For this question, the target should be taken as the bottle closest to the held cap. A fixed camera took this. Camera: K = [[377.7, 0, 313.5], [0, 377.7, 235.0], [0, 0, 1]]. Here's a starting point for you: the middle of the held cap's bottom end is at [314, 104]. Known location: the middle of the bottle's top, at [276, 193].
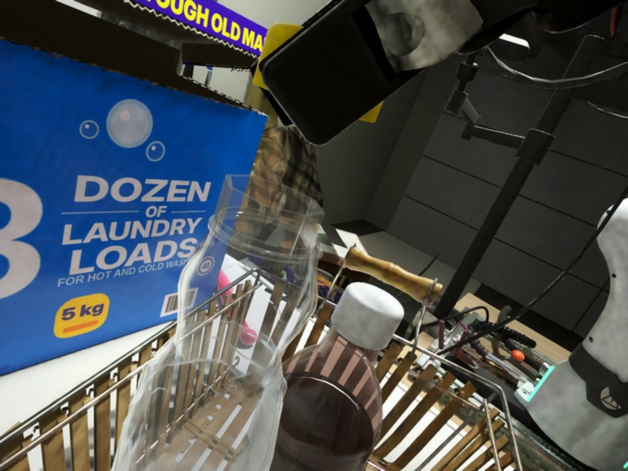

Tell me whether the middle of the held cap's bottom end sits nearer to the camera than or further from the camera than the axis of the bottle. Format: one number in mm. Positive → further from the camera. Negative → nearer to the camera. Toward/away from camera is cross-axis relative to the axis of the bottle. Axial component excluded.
5.3
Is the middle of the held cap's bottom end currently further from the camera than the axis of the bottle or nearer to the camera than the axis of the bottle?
further
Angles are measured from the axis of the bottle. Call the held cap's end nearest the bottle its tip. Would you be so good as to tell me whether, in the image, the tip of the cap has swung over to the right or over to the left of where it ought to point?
It has swung 3° over to the right.
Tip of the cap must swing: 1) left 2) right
1
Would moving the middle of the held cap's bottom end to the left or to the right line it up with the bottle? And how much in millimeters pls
1.9 mm left
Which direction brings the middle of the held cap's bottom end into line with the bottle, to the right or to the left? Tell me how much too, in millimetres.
1.9 mm left
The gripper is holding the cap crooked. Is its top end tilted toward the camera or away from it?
toward
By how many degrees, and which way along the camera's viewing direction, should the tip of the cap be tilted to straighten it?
2° toward the camera
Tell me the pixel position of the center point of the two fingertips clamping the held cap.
[276, 107]
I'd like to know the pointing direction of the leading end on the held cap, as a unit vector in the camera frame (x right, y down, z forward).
[-0.31, 0.89, 0.35]
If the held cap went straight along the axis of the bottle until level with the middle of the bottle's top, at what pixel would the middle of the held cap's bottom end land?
[283, 191]
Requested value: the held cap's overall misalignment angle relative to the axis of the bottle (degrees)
3
